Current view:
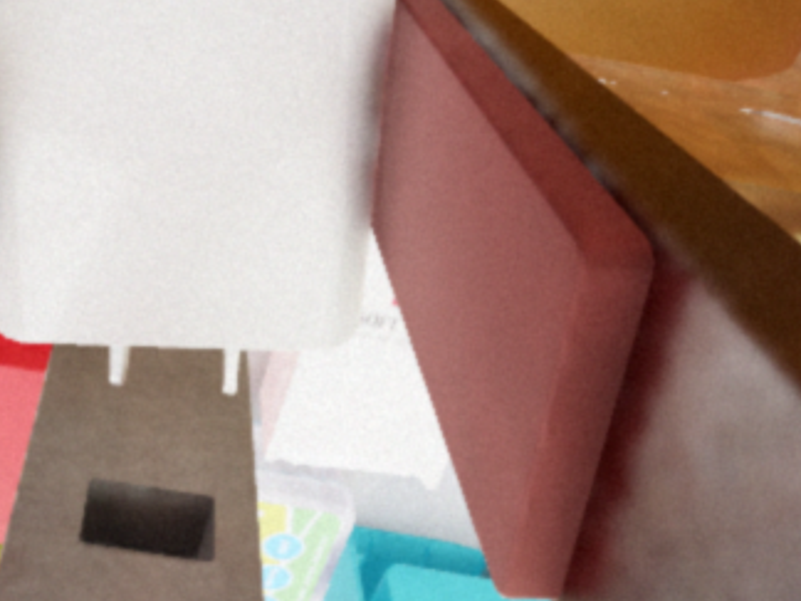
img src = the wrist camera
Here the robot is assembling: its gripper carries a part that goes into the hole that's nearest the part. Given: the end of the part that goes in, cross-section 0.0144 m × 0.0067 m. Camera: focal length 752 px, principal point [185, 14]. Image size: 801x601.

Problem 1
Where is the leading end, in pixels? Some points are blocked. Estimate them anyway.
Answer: [174, 379]
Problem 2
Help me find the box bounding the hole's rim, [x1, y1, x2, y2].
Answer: [78, 476, 214, 563]
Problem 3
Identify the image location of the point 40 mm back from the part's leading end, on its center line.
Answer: [175, 61]
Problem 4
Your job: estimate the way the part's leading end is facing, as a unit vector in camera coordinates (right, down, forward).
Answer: [-0.01, 0.94, 0.35]
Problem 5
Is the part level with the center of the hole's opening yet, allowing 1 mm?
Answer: no
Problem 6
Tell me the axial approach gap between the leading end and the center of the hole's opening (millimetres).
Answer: 16.7 mm
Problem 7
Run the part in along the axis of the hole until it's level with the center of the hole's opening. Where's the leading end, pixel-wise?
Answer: [149, 481]
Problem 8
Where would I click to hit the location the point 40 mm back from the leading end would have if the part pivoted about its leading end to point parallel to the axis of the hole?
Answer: [249, 70]
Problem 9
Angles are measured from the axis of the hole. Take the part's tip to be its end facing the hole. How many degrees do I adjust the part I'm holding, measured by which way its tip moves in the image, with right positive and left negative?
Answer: -10.4°
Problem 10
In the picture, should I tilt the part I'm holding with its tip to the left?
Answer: Yes
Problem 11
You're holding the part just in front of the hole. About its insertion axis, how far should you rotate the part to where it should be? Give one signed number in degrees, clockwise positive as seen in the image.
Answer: -2.6°
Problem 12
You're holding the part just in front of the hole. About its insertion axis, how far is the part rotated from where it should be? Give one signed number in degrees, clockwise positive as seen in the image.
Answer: +2.6°
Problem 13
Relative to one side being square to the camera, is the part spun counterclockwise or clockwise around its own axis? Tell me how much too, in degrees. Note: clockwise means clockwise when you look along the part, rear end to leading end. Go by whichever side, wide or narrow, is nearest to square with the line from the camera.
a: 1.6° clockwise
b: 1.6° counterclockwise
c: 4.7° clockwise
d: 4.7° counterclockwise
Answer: c
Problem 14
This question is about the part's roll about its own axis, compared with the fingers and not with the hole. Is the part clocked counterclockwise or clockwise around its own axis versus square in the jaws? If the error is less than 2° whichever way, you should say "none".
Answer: clockwise
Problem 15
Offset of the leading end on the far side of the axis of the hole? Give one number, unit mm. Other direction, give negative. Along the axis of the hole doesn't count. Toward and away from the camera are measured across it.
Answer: +4.5
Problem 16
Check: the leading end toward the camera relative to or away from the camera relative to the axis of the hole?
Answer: away
